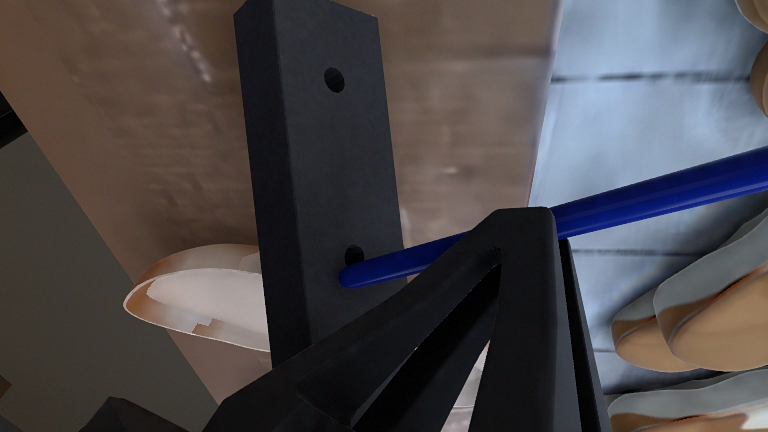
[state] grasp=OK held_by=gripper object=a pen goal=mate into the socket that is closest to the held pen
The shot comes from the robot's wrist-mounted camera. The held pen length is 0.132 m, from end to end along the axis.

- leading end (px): (344, 278)
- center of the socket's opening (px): (354, 257)
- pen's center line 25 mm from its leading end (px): (407, 262)
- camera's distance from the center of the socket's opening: 14.1 cm
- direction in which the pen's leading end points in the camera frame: [-0.79, 0.28, 0.55]
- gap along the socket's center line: 3 mm
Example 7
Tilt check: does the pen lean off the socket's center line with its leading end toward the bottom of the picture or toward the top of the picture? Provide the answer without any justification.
down
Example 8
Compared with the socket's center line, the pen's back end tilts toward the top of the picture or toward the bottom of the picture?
up
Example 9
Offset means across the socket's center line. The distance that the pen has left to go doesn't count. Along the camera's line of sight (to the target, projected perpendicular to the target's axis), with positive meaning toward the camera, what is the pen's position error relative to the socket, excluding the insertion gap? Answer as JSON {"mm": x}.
{"mm": 7}
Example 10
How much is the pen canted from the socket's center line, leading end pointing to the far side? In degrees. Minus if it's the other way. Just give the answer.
-9.7
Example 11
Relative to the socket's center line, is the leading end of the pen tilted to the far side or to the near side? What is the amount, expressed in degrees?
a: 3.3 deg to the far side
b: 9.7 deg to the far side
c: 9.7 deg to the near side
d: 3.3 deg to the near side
c
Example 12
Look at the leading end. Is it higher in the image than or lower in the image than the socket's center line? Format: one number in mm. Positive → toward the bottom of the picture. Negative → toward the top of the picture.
+7
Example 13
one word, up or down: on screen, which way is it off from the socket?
down
